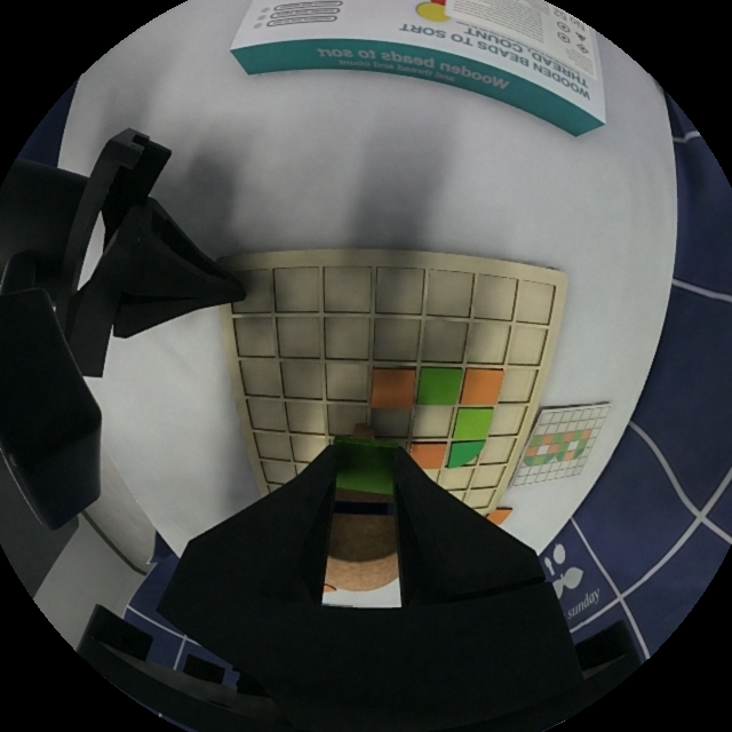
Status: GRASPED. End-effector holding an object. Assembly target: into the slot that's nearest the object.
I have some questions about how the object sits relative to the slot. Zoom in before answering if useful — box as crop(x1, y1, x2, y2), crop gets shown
crop(340, 420, 470, 550)
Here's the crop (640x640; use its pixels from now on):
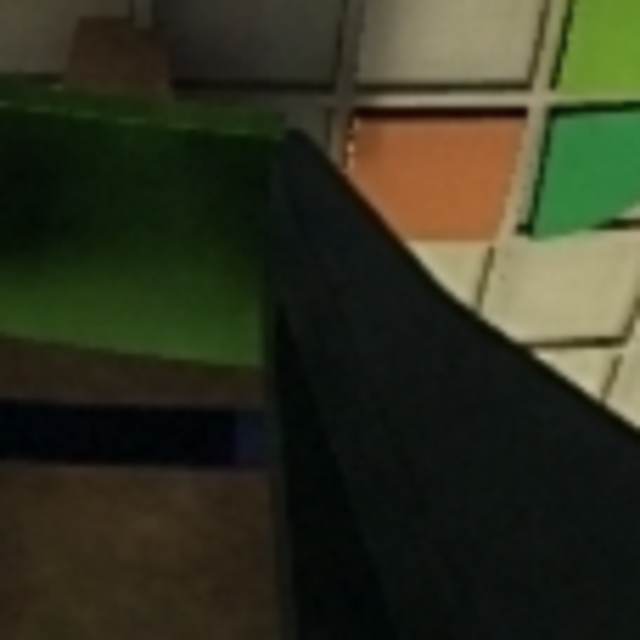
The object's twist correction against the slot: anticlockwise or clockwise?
The twist correction is anticlockwise.
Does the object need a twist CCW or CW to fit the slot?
It needs a 7° twist CCW.
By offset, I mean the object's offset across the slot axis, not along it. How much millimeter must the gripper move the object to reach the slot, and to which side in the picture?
2.9 mm to the left
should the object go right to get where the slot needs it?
no
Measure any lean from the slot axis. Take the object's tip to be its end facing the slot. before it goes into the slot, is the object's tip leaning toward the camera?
yes
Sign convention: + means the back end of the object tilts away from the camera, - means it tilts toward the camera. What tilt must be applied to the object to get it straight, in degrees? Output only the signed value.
-5
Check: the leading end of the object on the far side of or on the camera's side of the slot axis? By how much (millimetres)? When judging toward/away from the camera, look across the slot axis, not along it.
far side, 0.3 mm
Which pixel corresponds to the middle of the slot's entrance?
(92, 434)
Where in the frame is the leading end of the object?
(123, 339)
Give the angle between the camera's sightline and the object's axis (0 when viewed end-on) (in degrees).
46°
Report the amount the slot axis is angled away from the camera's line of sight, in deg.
37°
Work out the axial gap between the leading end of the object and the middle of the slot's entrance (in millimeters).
14.5 mm
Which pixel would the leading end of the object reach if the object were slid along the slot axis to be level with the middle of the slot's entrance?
(121, 432)
